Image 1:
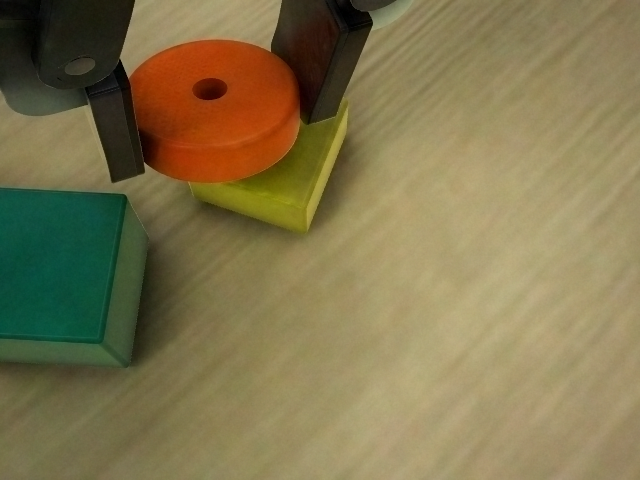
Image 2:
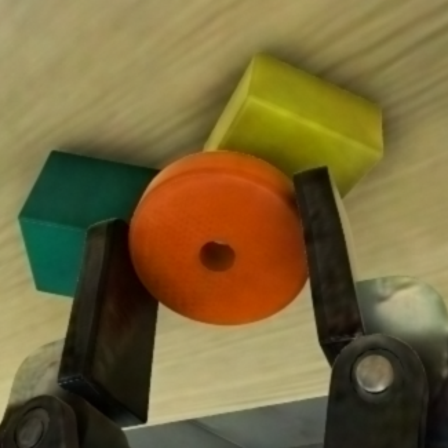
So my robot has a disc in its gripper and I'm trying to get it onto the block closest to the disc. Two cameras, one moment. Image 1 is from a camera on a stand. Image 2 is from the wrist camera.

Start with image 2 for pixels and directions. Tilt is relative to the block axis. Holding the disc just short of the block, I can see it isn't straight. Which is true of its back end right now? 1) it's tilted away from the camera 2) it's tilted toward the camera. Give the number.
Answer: 2

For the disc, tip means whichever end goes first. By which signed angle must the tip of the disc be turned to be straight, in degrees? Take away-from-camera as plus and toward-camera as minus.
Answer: -19°

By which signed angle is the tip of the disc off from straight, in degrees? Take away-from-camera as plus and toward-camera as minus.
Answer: +19°

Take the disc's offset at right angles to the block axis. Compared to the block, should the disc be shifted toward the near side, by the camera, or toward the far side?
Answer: Toward the near side, 6 mm.

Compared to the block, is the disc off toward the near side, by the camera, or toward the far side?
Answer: Toward the far side, 6 mm.

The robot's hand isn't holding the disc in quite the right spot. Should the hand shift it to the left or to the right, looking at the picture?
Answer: It should shift it to the right.
